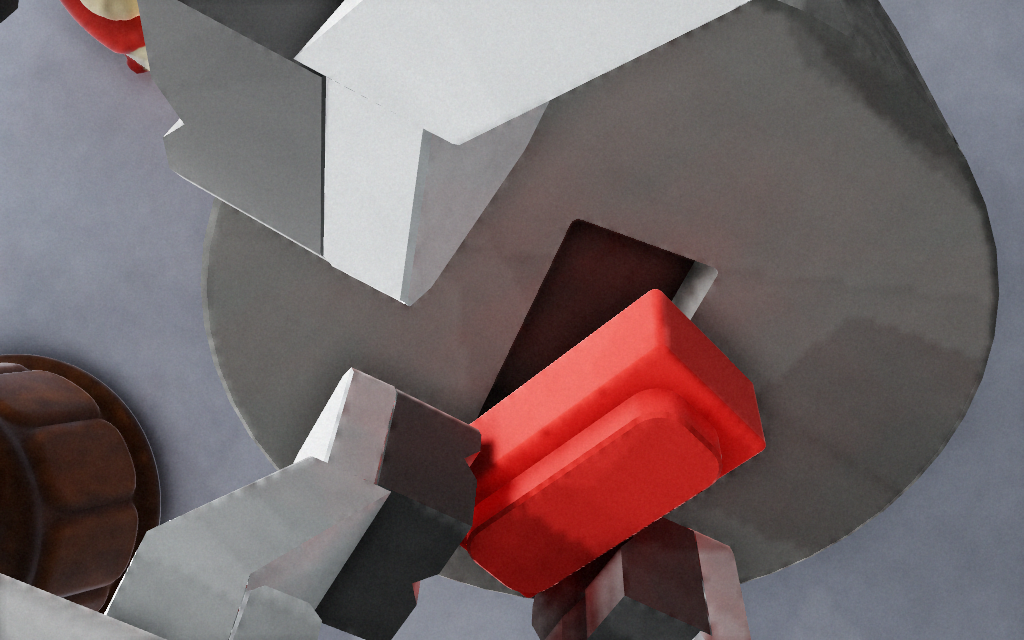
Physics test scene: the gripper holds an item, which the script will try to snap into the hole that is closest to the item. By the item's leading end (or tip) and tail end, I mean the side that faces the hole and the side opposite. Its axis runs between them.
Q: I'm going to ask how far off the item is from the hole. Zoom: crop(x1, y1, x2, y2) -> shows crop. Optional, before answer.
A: crop(290, 0, 870, 580)
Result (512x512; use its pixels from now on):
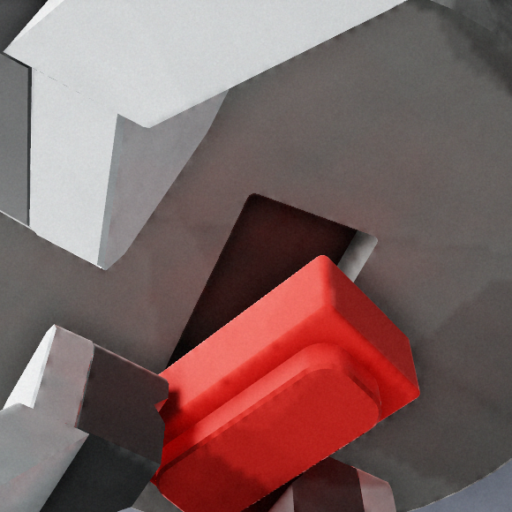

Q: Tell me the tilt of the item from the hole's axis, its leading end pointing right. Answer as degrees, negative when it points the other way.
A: -1

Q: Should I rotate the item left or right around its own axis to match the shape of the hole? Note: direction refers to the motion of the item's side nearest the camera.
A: left

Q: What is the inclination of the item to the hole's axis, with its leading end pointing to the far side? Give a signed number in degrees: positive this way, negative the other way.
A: 5

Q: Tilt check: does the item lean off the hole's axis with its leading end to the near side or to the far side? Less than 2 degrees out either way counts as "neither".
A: far side

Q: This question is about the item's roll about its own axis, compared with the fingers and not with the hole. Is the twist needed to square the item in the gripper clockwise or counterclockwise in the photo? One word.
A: counterclockwise

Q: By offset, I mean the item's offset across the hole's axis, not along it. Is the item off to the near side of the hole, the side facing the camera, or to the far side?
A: far

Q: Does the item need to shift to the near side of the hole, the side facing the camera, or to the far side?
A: near
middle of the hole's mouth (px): [263, 312]
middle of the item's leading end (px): [263, 370]

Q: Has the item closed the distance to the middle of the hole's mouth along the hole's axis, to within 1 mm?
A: no
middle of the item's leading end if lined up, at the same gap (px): [261, 367]
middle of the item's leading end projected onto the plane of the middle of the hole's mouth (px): [265, 316]
